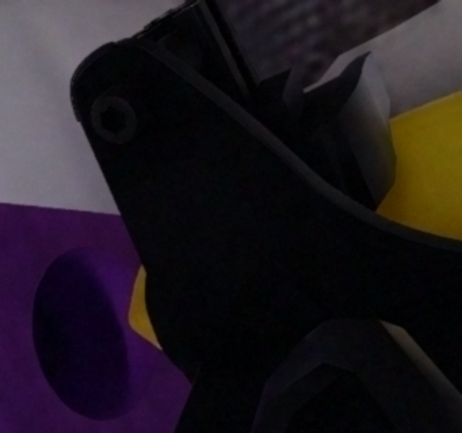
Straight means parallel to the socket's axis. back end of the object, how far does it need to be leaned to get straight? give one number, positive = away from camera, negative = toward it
-21°
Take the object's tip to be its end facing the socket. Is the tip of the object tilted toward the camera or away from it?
toward
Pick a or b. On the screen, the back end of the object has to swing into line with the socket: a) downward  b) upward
a
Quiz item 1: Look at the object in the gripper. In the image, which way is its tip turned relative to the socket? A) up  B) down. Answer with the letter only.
B
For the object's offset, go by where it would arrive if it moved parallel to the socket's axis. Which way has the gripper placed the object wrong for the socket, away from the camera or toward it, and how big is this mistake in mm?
Away from the camera, 3.5 mm.
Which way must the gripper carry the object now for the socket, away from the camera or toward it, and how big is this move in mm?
Toward the camera, 3.5 mm.
